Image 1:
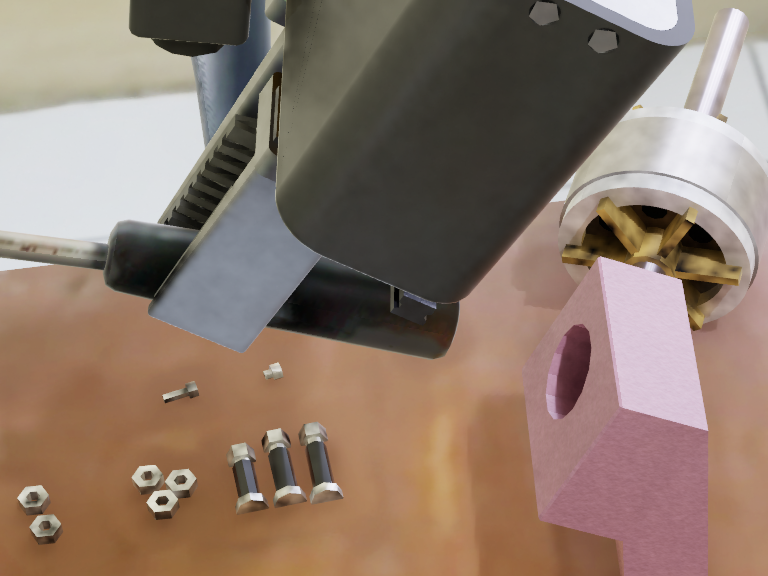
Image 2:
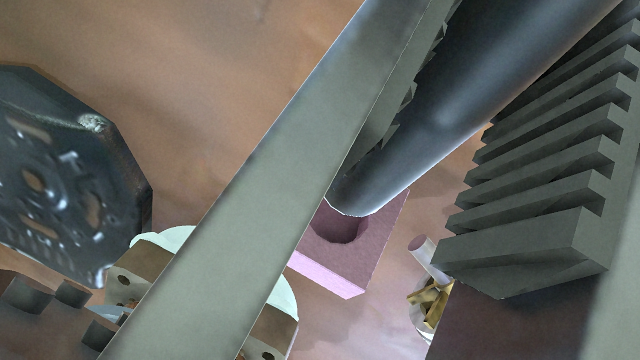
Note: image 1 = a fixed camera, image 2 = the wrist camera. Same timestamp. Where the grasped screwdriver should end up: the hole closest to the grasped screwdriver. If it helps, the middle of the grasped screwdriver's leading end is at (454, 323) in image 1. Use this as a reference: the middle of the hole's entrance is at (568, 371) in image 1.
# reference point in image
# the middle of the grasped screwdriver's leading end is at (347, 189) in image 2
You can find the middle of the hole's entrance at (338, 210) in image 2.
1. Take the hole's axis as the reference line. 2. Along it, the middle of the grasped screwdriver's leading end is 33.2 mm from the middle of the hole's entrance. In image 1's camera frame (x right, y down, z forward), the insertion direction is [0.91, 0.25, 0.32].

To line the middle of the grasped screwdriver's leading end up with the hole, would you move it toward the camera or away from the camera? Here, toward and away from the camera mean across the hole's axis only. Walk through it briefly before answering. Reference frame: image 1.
Image 1: leading end at (454, 323), hole at (568, 371)
Image 2: leading end at (347, 189), hole at (338, 210)
Let g be the gap along the axis, d the offset away from image 1's camera, and s the offset downward in image 1
s ≈ -3.7 mm
In image 1 it looks 27.4 mm out along the axis: 0.92 g + 0.39 d = 27.4
In image 2 it looks -1.8 mm across the axis (right is positive): 0.58 d - 0.81 s = -1.8
Solving: g = 33.3 mm, d = -8.3 mm
So: Away

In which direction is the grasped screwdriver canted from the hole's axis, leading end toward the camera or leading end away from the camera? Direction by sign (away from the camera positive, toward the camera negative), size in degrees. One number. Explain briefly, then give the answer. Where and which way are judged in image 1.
If it were straight, the grasped screwdriver would be seen about 70° from end-on
It's seen about 79° from end-on
Its tail end leans 79 - 70 = 9° away from the camera, so its leading end points toward the camera
So: -9

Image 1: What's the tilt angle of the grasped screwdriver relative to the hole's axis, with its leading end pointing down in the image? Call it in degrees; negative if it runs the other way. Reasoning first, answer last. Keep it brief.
Leading end at (454, 323)
50 mm back along its center line: (235, 282)
If it were straight, that would be at (246, 266)
The difference has a component of 18.5 px down in the image
At about 4.55 px/mm, that's 18.5 / 4.55 = 4.1 mm
Its tail end leans asin(4.1 / 50) = 5° that way, so its leading end points up in the image
So: -5

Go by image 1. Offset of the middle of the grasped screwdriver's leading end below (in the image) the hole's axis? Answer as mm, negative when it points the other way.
-3.7
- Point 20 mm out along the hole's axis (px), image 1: (490, 350)
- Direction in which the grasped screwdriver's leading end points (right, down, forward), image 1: [0.97, 0.18, 0.17]
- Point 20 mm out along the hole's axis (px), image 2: (356, 189)
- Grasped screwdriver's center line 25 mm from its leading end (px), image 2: (396, 133)
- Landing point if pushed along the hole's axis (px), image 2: (318, 225)
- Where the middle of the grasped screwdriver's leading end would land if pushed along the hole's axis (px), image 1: (585, 359)

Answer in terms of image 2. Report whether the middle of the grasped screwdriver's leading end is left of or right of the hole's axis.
Left

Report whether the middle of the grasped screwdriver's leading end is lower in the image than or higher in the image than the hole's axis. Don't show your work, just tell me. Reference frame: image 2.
Lower
